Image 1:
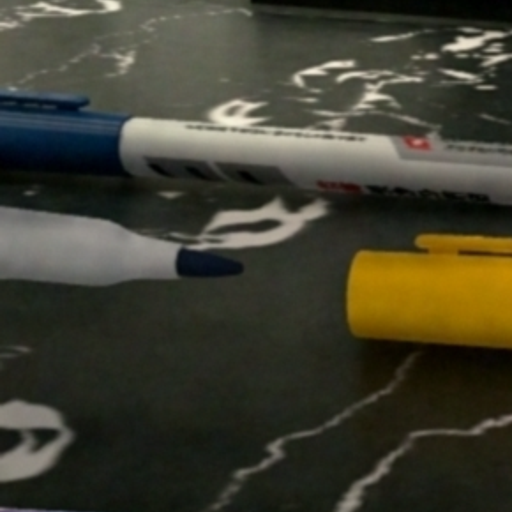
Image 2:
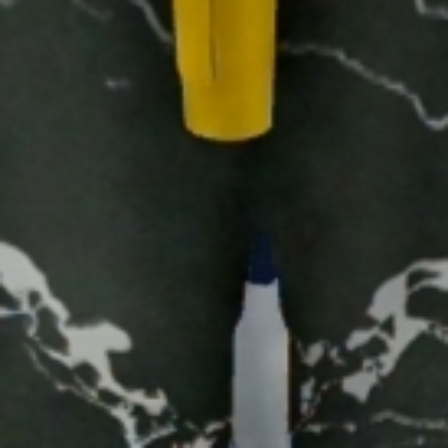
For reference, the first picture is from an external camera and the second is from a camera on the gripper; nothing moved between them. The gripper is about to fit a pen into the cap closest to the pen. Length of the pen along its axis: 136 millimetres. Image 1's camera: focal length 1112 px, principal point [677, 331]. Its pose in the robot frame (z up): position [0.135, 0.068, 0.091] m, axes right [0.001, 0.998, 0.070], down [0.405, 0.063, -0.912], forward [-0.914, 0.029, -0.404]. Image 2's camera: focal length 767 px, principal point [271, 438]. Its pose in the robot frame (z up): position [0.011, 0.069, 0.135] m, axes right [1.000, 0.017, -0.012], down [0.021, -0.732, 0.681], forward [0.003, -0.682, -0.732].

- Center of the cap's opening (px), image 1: [358, 293]
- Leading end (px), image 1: [244, 269]
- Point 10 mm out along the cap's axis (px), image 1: [278, 289]
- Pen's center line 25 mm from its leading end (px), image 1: [33, 245]
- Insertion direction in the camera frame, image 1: [1.00, 0.06, 0.03]
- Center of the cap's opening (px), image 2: [228, 123]
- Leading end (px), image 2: [262, 229]
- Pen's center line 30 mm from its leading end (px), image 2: [260, 406]
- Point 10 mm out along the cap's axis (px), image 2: [230, 197]
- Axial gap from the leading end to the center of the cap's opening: 12.3 mm
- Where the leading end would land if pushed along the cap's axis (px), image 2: [263, 137]
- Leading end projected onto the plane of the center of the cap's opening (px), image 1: [346, 275]

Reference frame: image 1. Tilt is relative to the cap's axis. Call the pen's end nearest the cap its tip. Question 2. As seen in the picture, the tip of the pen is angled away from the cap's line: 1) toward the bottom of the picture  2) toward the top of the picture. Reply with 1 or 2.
1

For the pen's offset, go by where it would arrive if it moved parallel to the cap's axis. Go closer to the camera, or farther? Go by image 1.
Farther.

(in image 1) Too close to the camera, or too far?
Too close.

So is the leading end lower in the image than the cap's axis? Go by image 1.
No
